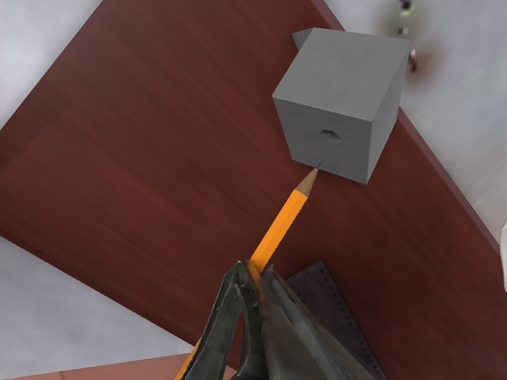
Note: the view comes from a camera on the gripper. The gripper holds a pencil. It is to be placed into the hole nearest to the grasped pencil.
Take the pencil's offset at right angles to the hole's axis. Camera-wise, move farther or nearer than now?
Nearer
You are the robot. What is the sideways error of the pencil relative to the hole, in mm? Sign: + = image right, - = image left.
+2 mm
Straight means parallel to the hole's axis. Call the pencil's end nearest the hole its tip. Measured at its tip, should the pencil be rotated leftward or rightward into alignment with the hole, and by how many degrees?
Leftward, 4°
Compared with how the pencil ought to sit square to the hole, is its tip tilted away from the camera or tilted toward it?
Toward it
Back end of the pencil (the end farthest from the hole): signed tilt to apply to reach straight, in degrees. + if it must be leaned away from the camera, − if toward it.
-12°
